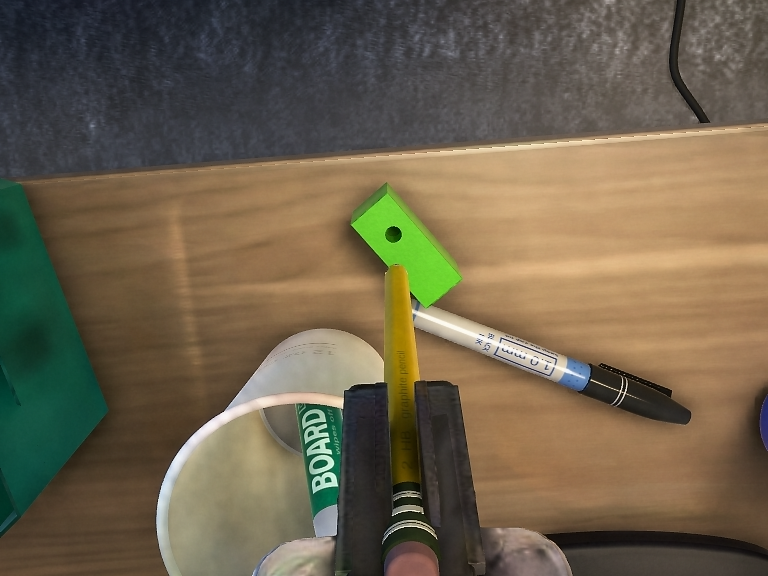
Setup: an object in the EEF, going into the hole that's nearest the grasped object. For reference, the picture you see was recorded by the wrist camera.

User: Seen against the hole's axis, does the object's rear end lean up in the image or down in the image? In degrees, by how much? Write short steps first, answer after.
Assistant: Leading end at [395, 264]
50 mm back along its center line: [397, 302]
If it were straight, that would be at [399, 305]
The difference has a component of 2.7 px up in the image
At about 3.4 px/mm, that's 2.7 / 3.4 = 0.8 mm
Its rear end leans asin(0.8 / 50) = 1° that way, so its leading end points down in the image
Final answer: 1 deg up
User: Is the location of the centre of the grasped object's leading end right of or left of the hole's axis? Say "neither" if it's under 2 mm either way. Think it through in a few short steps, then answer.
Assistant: Leading end at [395, 264], hole at [393, 234]
Gap along the axis ≈ 26.3 mm
Pushed straight in, it lands at [394, 248]
Its miss has a component of 1.1 px right
Scale that way ≈ 2.65 px/mm
Offset = 1.1 / 2.65 = 0.4 mm
Final answer: neither
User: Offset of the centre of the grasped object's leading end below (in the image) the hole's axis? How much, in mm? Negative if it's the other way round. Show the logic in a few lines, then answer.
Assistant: Leading end at [395, 264], hole at [393, 234]
Gap along the axis ≈ 26.3 mm
Pushed straight in, it lands at [394, 248]
Its miss has a component of 14.0 px down in the image
Scale that way ≈ 2.6 px/mm
Offset = 14.0 / 2.6 = 5.4 mm
Final answer: +5.4
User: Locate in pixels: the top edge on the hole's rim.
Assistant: [393, 226]
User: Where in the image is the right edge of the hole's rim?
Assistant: [401, 234]
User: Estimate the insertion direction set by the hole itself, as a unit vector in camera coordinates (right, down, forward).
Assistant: [0.00, -0.26, 0.97]
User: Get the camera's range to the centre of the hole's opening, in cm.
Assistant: 29.2 cm
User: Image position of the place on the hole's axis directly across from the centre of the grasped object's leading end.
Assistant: [394, 249]
